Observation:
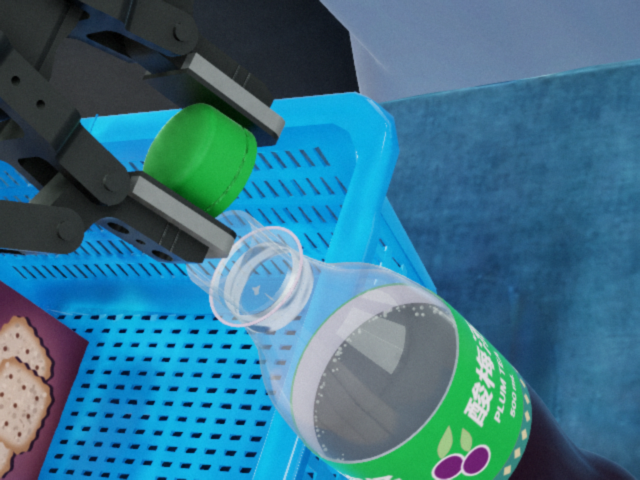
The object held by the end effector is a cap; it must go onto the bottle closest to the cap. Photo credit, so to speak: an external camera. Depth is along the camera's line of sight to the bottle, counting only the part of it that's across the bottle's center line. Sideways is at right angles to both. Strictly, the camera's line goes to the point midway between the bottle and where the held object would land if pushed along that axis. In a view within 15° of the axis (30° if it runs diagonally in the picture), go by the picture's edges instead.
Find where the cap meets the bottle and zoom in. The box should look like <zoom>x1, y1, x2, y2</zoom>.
<zoom>60, 60, 370, 370</zoom>
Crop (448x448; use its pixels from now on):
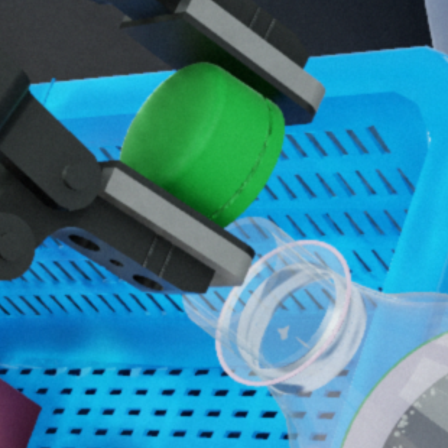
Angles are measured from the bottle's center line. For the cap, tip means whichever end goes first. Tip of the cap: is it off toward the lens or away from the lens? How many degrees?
Toward the lens, 10°
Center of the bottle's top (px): (232, 271)
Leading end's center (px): (230, 168)
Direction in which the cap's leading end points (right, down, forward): [0.70, 0.48, 0.53]
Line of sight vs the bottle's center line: 50°
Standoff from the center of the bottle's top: 11.3 mm
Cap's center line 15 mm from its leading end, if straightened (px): (183, 128)
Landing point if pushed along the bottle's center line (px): (264, 197)
